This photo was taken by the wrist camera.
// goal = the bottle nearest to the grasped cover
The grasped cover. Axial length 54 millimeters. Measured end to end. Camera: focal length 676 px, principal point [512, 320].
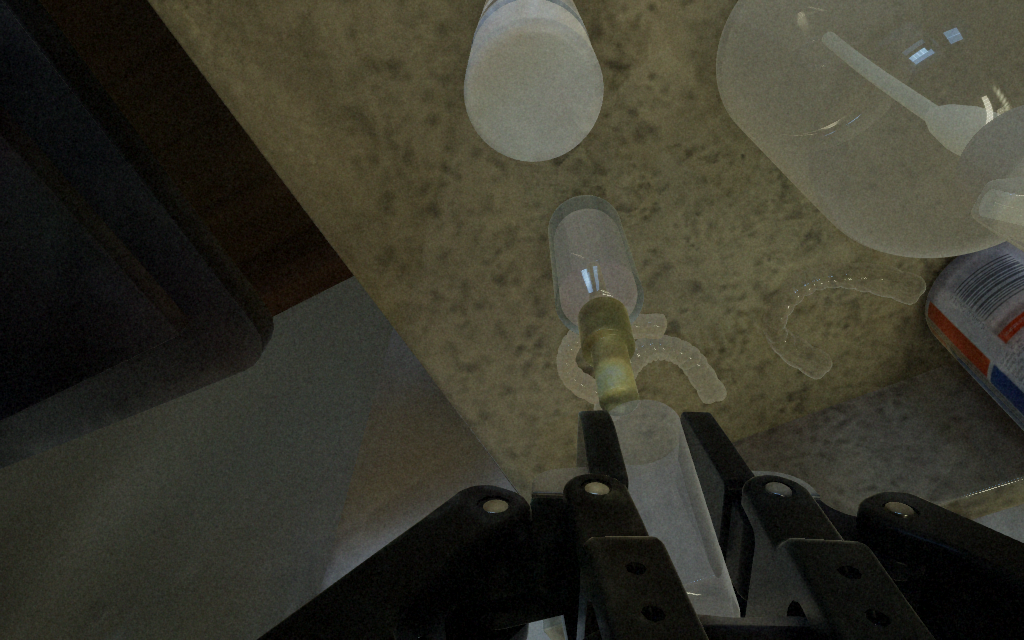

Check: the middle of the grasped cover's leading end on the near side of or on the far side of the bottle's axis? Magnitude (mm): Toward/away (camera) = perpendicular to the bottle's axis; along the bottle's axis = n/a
15.4 mm to the near side
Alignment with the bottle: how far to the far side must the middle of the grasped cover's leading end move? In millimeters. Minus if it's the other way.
15.4
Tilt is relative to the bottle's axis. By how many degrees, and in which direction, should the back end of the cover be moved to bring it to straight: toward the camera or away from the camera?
2°, away from the camera
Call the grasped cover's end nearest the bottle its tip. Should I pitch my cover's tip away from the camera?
No.
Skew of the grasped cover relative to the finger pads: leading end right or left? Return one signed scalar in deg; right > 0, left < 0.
-1
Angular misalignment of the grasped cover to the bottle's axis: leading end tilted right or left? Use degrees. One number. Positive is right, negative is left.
-1
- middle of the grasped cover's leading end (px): [639, 433]
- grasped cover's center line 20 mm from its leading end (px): [653, 490]
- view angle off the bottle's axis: 40 deg
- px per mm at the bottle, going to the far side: 2.6
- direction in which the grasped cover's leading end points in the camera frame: [0.01, -0.50, 0.87]
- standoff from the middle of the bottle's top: 31.4 mm
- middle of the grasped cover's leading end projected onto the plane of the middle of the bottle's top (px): [623, 360]
